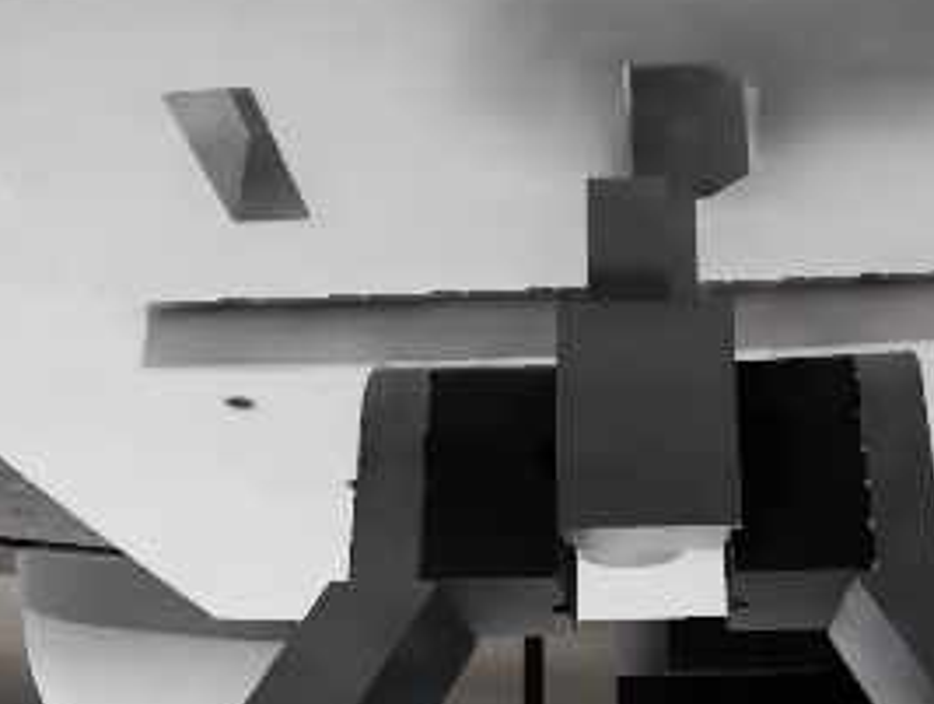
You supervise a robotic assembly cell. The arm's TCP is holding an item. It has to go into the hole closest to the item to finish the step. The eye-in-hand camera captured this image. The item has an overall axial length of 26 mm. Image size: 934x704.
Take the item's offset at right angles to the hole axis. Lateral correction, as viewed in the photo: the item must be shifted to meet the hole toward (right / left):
Right
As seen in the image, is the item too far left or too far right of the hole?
Too far left
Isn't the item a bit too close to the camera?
No
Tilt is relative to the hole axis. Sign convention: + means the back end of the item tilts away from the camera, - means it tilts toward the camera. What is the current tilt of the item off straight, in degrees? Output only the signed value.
+12
